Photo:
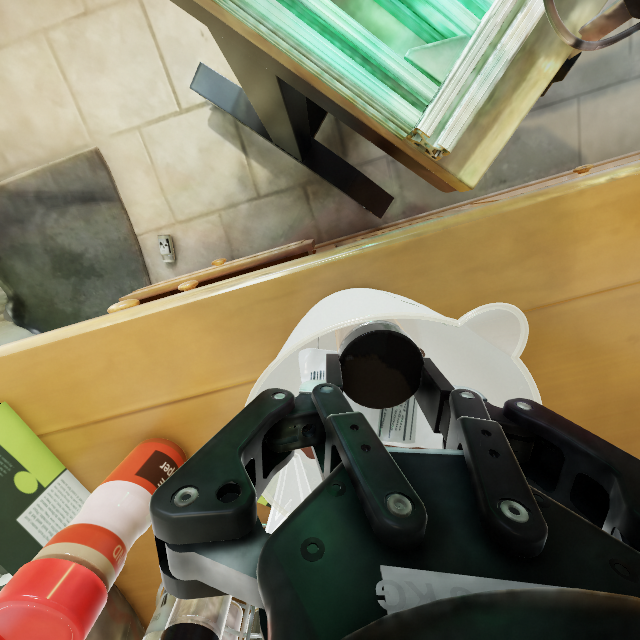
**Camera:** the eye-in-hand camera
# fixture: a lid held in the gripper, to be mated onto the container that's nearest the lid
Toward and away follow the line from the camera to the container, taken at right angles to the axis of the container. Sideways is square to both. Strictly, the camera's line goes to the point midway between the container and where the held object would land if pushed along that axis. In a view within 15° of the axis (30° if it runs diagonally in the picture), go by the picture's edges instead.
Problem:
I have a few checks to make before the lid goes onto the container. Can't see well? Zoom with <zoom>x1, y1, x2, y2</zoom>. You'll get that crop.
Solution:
<zoom>280, 270, 430, 420</zoom>
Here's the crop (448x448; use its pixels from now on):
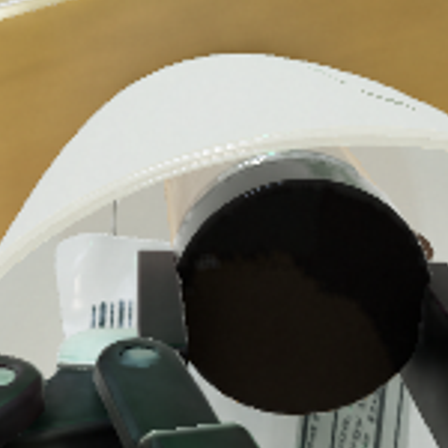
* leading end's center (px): [290, 273]
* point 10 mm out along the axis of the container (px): [297, 285]
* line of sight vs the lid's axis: 25.9 degrees
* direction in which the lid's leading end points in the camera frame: [0.02, -0.28, 0.96]
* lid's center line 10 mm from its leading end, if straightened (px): [299, 298]
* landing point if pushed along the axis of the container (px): [286, 264]
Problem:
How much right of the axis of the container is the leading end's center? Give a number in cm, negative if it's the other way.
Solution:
-0.1
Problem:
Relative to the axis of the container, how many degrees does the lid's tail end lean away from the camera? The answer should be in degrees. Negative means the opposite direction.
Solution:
-1.3
